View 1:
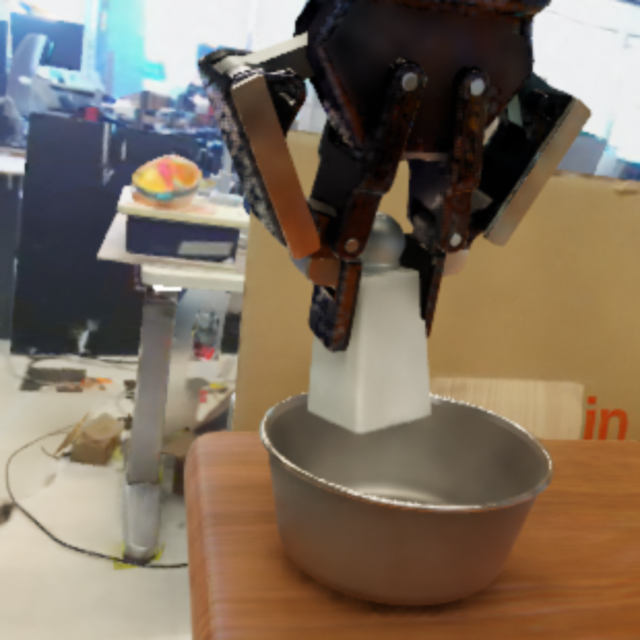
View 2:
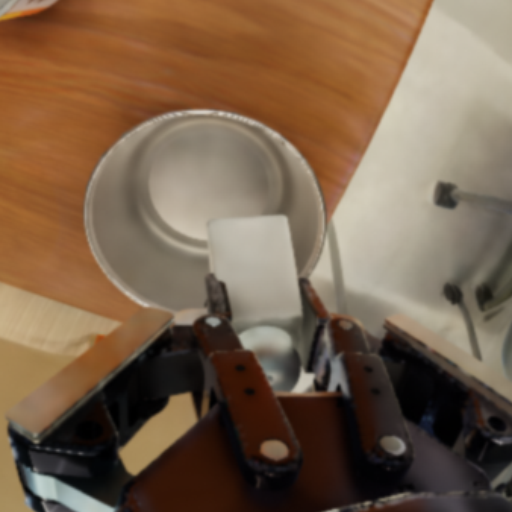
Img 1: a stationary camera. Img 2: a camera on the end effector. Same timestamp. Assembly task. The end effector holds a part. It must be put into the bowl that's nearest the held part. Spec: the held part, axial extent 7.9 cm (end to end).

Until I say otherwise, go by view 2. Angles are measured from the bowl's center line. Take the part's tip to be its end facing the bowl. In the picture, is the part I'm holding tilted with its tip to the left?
Yes
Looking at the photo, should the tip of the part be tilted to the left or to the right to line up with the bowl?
To the right.
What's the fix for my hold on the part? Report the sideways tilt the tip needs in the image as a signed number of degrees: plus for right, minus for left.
6°
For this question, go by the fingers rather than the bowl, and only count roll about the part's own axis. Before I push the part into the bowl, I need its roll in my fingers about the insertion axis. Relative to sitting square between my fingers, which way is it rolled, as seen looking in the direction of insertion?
Counterclockwise
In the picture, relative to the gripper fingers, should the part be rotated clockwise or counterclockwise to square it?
It should be rotated clockwise.
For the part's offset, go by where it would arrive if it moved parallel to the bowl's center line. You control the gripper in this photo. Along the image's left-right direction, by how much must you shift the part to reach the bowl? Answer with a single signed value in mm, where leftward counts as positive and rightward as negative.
+21 mm
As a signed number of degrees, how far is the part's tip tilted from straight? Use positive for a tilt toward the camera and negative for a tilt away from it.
+6°
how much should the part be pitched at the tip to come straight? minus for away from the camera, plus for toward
-6°
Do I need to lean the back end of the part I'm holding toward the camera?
Yes.
